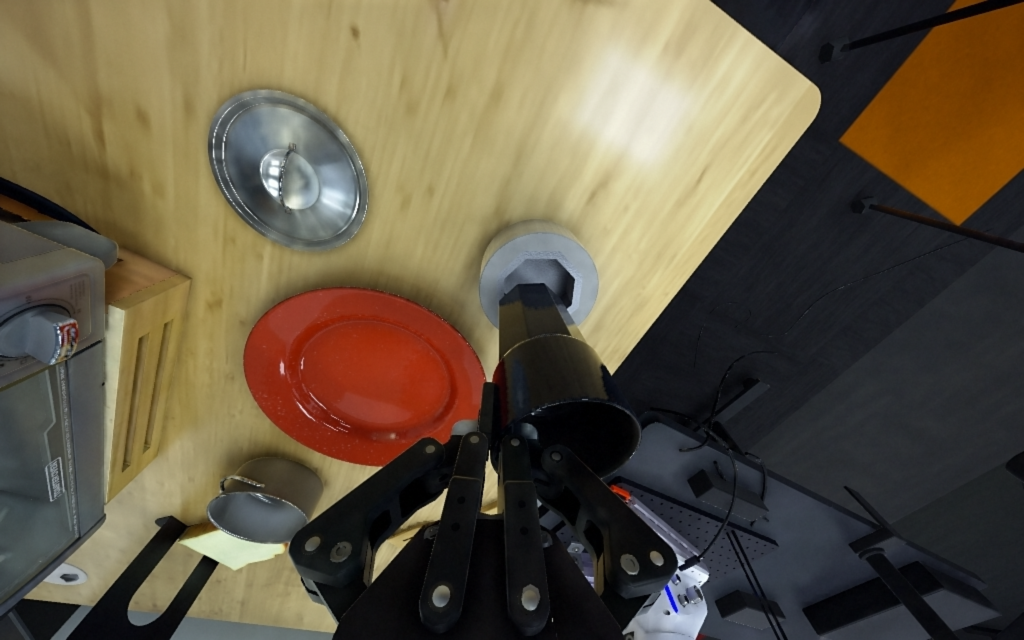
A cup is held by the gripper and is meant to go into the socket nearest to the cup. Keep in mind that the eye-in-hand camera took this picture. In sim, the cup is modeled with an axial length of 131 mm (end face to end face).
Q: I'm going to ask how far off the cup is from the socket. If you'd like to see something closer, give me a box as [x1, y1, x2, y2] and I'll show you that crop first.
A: [350, 240, 650, 540]
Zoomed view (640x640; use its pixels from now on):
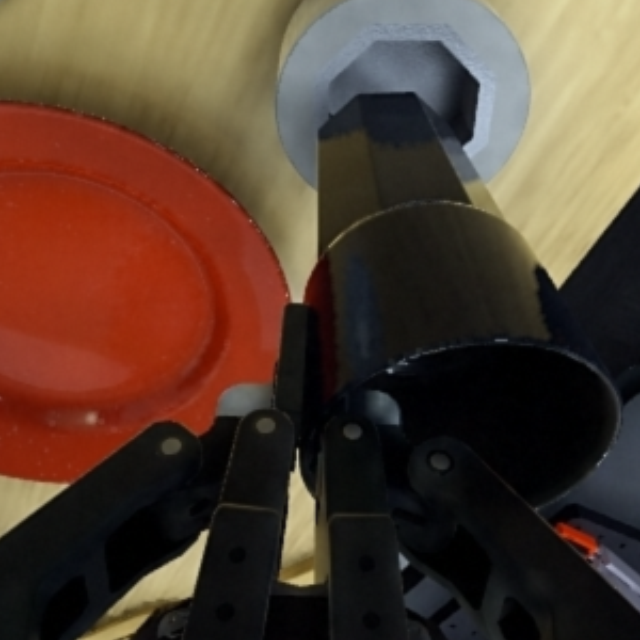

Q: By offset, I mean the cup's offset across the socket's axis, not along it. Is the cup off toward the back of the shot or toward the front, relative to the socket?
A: Toward the back

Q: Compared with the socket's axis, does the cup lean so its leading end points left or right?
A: left

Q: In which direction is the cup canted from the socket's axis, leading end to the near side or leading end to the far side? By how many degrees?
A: near side, 6 degrees

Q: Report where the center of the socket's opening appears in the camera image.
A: [403, 111]

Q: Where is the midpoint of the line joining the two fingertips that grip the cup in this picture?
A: [312, 332]

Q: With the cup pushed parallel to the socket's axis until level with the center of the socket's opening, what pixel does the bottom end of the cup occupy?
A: [378, 130]
